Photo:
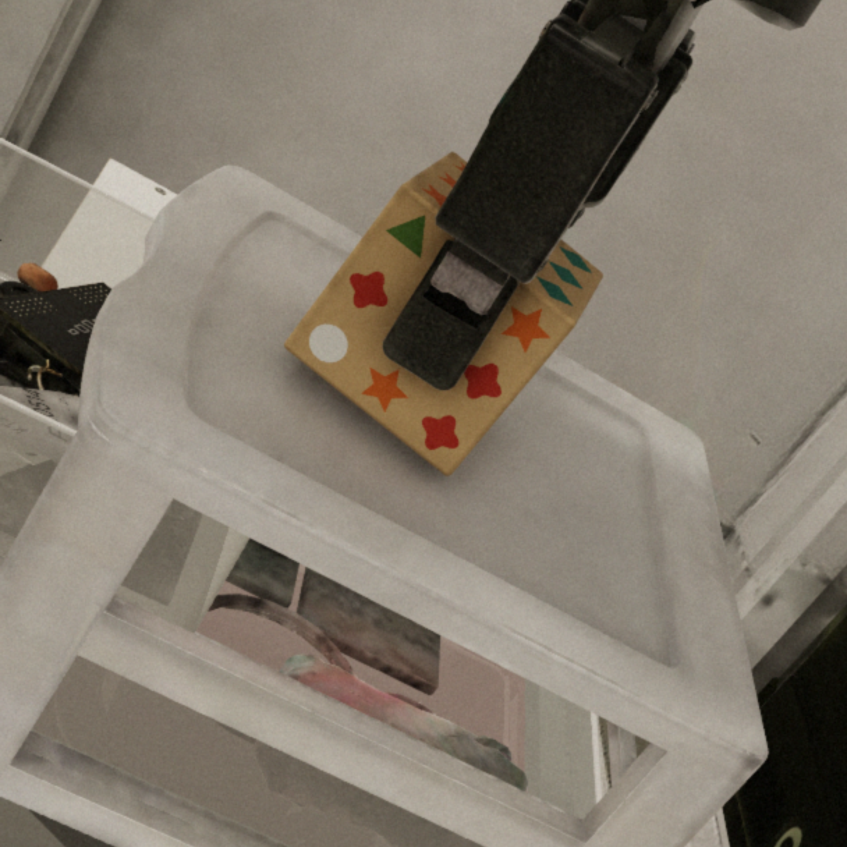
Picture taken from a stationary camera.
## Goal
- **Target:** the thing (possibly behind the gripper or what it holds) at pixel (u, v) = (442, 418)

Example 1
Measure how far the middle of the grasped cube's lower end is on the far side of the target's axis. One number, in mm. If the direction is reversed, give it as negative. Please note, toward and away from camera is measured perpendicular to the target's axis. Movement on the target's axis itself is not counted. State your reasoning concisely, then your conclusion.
Bottom at (391, 383), target at (442, 418)
Gap along the axis ≈ 3.8 mm
Pushed straight on, it lands at (385, 393)
Its miss has a component of 11.0 px closer to the camera
Scale that way ≈ 1.47 px/mm
Offset = 11.0 / 1.47 = 7.5 mm
Answer: -7.5
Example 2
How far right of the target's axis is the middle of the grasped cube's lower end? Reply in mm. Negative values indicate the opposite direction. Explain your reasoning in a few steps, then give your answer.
Bottom at (391, 383), target at (442, 418)
Gap along the axis ≈ 3.8 mm
Pushed straight on, it lands at (385, 393)
Its miss has a component of 61.7 px left
Scale that way ≈ 3.42 px/mm
Offset = 61.7 / 3.42 = 18.0 mm
Answer: -18.0
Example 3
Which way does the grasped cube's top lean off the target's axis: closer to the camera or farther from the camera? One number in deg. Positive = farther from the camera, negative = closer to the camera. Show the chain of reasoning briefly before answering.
Bottom at (391, 383)
10 mm back along its center line: (411, 357)
If it were straight, that would be at (409, 356)
The difference has a component of 0.6 px farther from the camera
At about 1.43 px/mm, that's 0.6 / 1.43 = 0.4 mm
Its top leans asin(0.4 / 10) = 2° that way, so its bottom points closer to the camera
Answer: +2
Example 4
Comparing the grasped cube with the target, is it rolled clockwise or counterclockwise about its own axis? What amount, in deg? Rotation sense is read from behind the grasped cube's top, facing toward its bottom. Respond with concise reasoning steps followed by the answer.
Across its bottom, its midline runs from (313, 320) to (469, 445)
Matched to the target, that would run from (308, 328) to (472, 435)
So it's rolled about 14° clockwise
Answer: Clockwise, 14°
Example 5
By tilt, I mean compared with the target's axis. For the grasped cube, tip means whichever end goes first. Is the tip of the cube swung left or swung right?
It's swung left.
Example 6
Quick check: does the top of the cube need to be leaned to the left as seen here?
Yes.
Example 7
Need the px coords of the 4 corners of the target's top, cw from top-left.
(245, 201), (644, 429), (679, 678), (150, 402)
